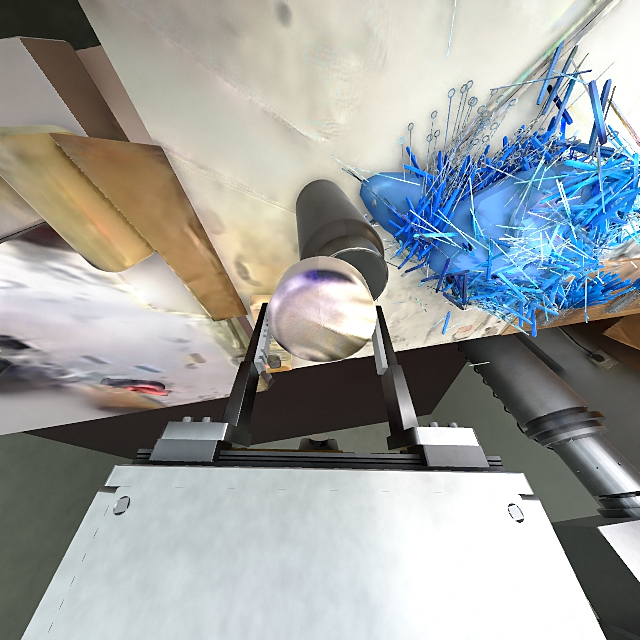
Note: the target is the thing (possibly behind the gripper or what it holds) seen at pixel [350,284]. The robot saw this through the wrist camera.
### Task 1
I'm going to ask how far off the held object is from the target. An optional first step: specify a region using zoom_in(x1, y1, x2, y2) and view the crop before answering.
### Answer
zoom_in(230, 160, 470, 400)
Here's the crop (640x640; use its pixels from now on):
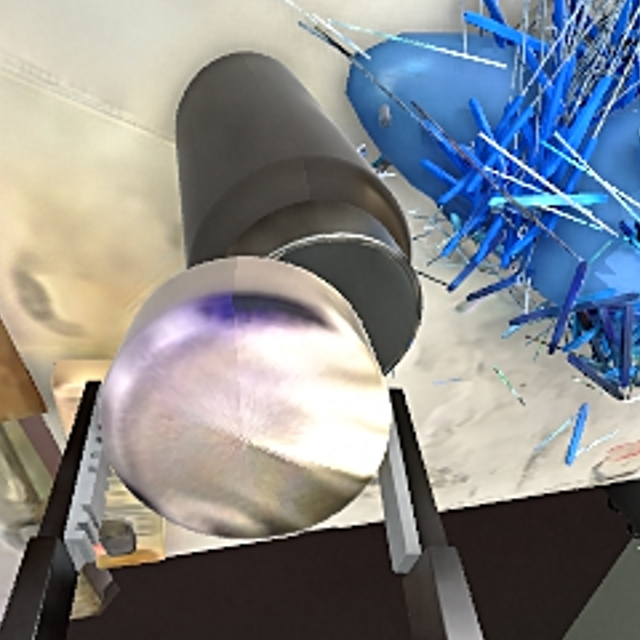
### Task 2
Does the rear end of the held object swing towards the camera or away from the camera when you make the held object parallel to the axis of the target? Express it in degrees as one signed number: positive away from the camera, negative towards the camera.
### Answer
12
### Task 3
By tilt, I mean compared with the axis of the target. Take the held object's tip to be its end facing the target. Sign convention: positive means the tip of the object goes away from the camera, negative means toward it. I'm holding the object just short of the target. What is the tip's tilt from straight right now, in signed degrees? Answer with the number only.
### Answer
12
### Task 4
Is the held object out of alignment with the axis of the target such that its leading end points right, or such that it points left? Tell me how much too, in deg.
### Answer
5° right
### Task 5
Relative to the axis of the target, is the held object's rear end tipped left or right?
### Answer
Left
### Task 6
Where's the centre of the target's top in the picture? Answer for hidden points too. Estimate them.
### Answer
(321, 332)
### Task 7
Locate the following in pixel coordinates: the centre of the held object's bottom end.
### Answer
(245, 382)
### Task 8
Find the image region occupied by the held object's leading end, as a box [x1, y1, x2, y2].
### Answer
[121, 256, 372, 478]
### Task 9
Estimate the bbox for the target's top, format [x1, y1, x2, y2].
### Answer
[220, 233, 425, 408]
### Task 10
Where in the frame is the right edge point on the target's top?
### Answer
(425, 301)
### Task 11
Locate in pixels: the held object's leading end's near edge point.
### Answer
(207, 261)
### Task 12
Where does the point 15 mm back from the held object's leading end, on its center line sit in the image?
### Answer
(244, 412)
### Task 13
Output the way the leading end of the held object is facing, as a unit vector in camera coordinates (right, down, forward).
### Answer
[0.03, -0.57, 0.82]
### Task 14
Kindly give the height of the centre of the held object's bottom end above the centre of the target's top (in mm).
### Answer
13.1
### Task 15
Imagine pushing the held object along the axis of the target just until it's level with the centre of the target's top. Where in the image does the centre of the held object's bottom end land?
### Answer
(240, 353)
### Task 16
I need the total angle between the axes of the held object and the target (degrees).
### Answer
13
